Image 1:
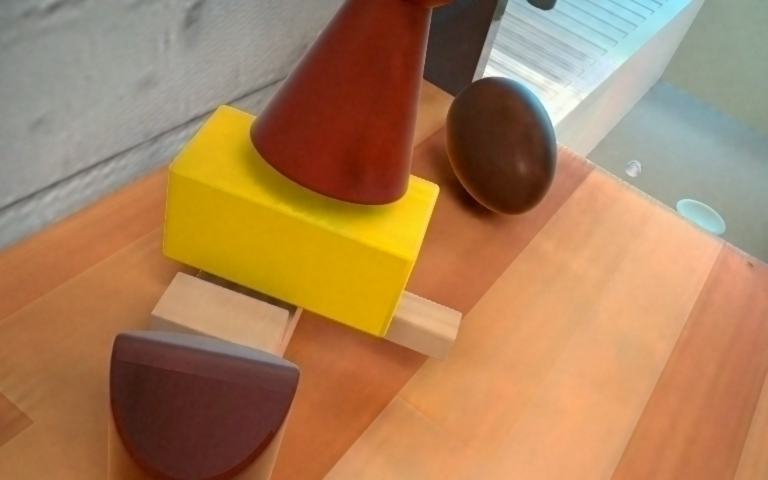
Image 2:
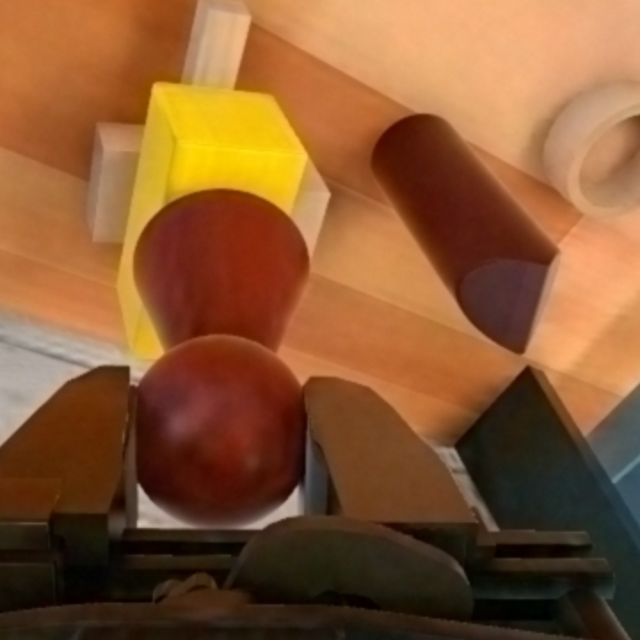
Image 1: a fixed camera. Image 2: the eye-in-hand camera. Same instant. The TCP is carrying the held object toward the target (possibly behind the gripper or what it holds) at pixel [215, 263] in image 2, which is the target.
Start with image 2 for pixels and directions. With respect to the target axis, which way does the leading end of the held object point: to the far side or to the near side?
far side

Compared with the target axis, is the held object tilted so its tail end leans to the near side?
yes

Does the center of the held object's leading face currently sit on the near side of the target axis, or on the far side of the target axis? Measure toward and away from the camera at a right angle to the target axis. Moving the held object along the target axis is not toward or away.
near side

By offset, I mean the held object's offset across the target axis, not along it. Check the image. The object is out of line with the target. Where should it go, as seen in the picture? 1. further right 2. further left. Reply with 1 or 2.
2

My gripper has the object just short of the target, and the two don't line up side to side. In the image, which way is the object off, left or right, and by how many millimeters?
Right, 0.9 mm

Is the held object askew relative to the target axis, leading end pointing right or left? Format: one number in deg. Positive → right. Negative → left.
10
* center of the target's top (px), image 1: x=312, y=174
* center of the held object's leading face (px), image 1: x=329, y=160
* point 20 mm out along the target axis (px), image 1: x=330, y=105
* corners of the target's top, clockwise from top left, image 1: x=221, y=101, x=442, y=183, x=417, y=259, x=166, y=164
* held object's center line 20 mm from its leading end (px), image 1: x=360, y=82
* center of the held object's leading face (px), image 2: x=221, y=267
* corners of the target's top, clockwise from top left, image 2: x=175, y=140, x=311, y=153, x=248, y=363, x=130, y=361
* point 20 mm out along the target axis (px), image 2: x=235, y=319
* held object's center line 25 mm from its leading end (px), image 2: x=220, y=330
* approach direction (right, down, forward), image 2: [-0.24, -0.60, 0.77]
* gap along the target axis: 5.5 mm
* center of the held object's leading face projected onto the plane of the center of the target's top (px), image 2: x=216, y=253
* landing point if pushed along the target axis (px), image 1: x=324, y=178
